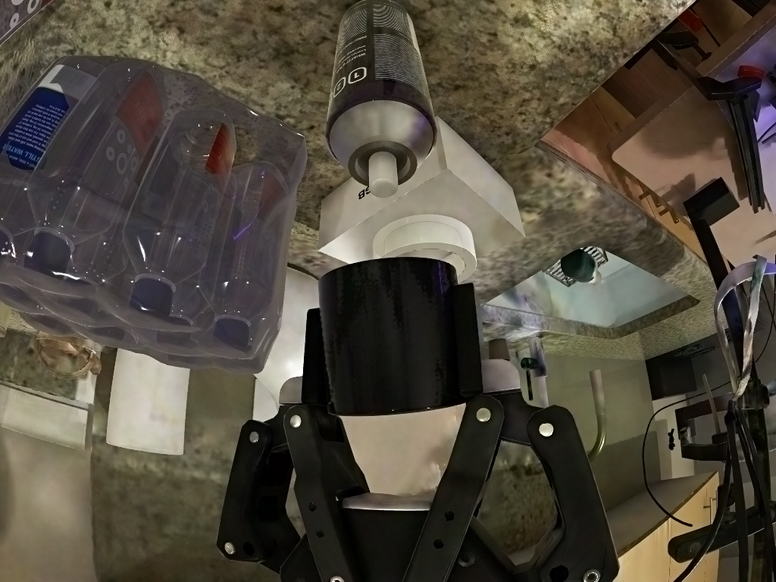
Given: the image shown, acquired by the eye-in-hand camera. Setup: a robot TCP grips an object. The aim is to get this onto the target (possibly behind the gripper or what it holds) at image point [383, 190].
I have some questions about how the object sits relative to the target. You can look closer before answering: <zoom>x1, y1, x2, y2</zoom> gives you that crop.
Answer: <zoom>270, 140, 520, 390</zoom>
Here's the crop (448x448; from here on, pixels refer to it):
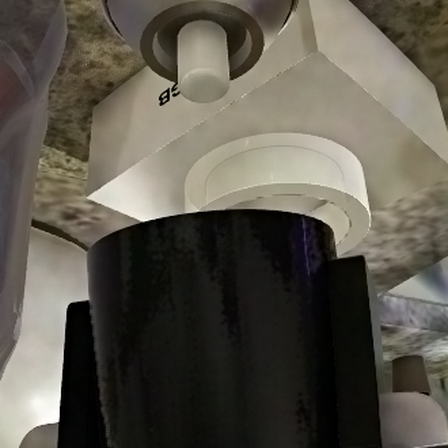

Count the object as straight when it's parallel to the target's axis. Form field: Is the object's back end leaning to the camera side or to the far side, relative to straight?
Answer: The back end leans 11° to the far side.

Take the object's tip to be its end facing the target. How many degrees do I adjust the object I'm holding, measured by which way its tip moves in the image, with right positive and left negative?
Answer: 3°

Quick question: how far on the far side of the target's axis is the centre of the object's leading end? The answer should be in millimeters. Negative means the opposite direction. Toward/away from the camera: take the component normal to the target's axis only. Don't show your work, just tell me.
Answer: +8
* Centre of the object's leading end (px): (210, 250)
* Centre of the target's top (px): (203, 89)
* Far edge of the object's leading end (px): (210, 278)
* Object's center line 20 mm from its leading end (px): (219, 344)
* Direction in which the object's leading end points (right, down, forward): [-0.09, -0.97, 0.24]
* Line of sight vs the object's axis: 75°
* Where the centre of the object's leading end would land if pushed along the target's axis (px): (206, 111)
